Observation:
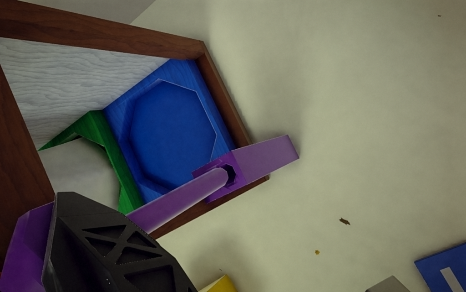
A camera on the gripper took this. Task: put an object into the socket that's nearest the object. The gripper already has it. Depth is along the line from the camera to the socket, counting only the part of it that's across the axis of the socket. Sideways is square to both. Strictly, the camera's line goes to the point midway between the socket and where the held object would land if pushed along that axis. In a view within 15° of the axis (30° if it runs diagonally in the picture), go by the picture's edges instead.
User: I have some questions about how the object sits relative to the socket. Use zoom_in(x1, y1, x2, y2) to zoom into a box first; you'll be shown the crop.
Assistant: zoom_in(170, 120, 270, 220)
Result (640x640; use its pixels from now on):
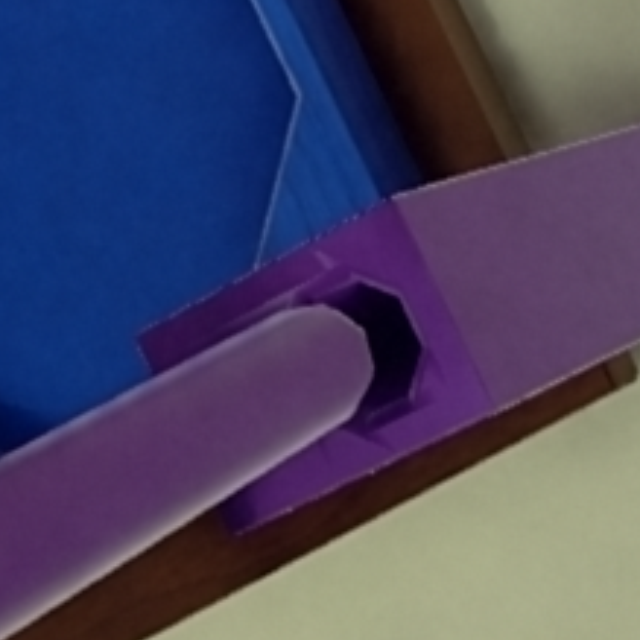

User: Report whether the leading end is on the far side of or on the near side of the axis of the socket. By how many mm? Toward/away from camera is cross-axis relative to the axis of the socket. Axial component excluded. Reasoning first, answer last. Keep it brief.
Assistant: Leading end at (332, 354), socket at (352, 350)
Gap along the axis ≈ 14.3 mm
Pushed straight in, it lands at (413, 322)
Its miss has a component of 67.3 px to the near side
Scale that way ≈ 10.27 px/mm
Offset = 67.3 / 10.27 = 6.6 mm
=> 6.6 mm to the near side

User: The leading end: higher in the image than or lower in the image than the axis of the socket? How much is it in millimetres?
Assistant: 0.3 mm higher

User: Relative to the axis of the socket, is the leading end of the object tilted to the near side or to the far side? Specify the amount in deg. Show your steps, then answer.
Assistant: If it were straight, the object would be seen about 31° from end-on
It's seen about 29° from end-on
Its tail end leans 31 - 29 = 2° to the near side, so its leading end points to the far side
=> 2° to the far side
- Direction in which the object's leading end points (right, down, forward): [0.40, -0.18, 0.90]
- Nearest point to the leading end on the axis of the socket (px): (268, 383)
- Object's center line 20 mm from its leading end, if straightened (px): (198, 406)
